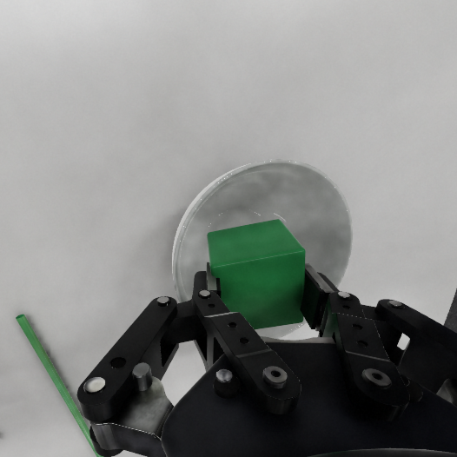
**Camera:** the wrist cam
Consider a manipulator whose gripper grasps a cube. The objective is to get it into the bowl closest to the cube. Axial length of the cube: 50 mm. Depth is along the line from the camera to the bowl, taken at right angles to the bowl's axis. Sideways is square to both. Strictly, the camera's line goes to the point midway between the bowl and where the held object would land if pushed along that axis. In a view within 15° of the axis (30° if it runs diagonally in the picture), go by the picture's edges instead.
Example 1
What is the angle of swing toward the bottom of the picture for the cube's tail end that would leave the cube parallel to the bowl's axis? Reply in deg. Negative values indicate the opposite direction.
-13.8
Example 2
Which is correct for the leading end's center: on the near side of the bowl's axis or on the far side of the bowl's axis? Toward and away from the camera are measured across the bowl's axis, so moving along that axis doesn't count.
Near side
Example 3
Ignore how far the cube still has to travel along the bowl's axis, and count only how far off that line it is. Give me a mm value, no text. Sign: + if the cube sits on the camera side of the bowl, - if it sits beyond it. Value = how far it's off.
28
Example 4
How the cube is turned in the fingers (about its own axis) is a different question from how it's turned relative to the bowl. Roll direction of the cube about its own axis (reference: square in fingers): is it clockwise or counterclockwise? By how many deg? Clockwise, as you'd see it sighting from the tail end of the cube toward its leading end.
Counterclockwise, 10.6°
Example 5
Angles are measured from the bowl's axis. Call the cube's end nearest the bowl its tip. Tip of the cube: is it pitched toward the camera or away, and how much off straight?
Away, 6.6°
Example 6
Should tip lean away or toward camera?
toward
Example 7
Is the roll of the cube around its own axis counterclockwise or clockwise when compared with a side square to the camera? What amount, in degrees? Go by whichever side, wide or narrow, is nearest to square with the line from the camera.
Clockwise, 12.7°
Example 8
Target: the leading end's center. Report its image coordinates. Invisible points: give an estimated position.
[246, 257]
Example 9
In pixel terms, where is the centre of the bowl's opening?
[267, 266]
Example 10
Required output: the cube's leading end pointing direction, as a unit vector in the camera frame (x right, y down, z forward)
[0.00, -0.54, 0.84]
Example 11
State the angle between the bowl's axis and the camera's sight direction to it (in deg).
35.0°
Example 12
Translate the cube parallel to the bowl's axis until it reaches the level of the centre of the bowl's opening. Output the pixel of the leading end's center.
[239, 252]
